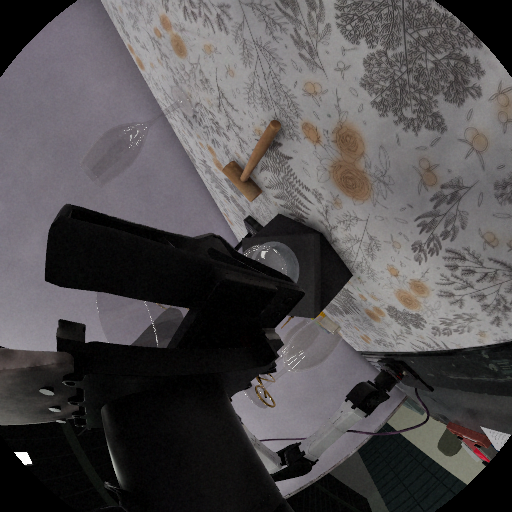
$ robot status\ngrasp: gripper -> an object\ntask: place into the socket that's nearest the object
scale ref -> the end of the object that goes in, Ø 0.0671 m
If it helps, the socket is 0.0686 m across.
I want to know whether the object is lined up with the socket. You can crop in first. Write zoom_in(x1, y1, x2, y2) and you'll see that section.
zoom_in(60, 150, 360, 450)
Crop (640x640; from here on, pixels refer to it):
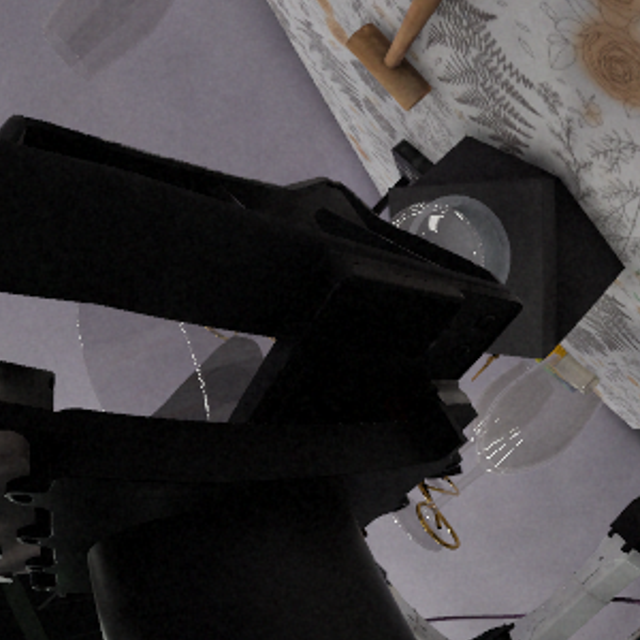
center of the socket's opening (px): [455, 254]
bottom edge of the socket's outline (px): [464, 304]
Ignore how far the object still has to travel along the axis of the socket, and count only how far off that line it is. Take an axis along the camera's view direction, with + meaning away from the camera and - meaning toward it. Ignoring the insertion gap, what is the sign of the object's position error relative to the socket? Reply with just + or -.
-
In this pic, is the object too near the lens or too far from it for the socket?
Too near
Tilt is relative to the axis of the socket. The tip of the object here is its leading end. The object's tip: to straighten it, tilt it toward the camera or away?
Toward, by 9°.
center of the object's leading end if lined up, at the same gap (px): [423, 261]
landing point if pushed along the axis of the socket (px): [461, 252]
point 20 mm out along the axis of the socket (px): [440, 257]
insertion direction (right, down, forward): [0.54, -0.04, 0.84]
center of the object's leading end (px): [430, 258]
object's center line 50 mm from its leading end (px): [392, 273]
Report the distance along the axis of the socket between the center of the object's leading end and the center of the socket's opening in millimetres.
Unclear from this far: about 36 to 68 mm. A closer look would settle it.
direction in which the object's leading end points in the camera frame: [0.40, -0.09, 0.91]
